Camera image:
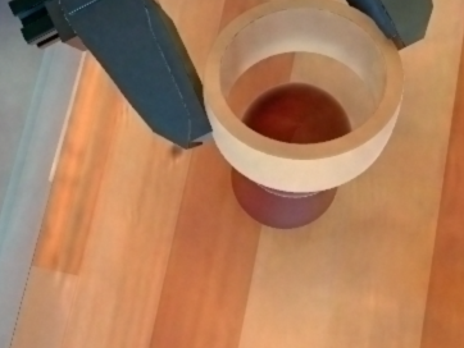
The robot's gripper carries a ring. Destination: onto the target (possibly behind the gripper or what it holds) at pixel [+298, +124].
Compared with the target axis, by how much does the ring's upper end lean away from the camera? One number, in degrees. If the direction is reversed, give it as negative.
15.0

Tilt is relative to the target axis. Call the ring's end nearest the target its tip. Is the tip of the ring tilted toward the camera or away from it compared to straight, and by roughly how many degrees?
Toward the camera, 15.0°

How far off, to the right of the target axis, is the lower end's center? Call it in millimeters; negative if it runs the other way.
-0.7

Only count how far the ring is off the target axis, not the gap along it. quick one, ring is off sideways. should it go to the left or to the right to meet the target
to the right

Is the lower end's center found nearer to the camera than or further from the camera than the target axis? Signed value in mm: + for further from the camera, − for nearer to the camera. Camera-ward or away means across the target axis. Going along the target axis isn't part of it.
0.4

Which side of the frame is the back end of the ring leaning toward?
Left

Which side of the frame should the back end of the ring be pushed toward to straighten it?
Right
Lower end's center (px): (298, 111)
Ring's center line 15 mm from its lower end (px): (301, 72)
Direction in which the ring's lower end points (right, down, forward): [0.09, 0.46, 0.88]
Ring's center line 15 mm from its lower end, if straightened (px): (304, 90)
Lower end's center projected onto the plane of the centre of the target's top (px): (296, 122)
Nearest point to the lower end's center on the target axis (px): (301, 113)
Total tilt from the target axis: 15.9 degrees
